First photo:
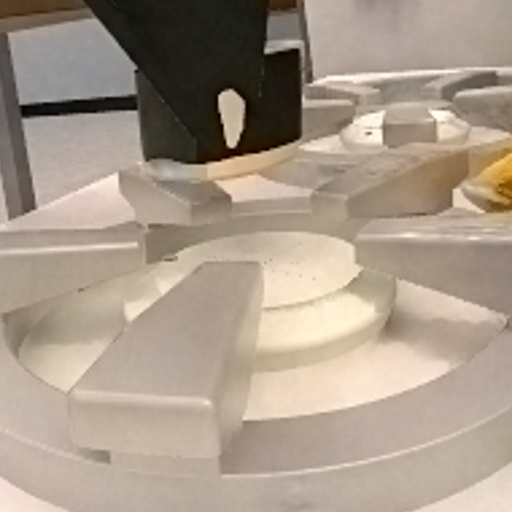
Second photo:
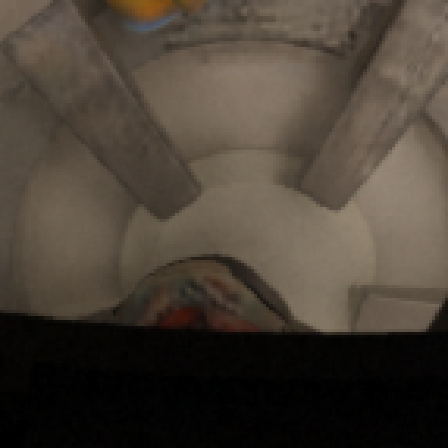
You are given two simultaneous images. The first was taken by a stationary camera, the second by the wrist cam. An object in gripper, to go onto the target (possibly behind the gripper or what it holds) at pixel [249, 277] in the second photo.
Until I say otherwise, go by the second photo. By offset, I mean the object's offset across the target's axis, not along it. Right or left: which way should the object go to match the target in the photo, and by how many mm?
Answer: Right, 8.9 mm
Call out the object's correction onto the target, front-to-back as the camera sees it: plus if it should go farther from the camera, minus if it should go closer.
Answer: -4.6 mm
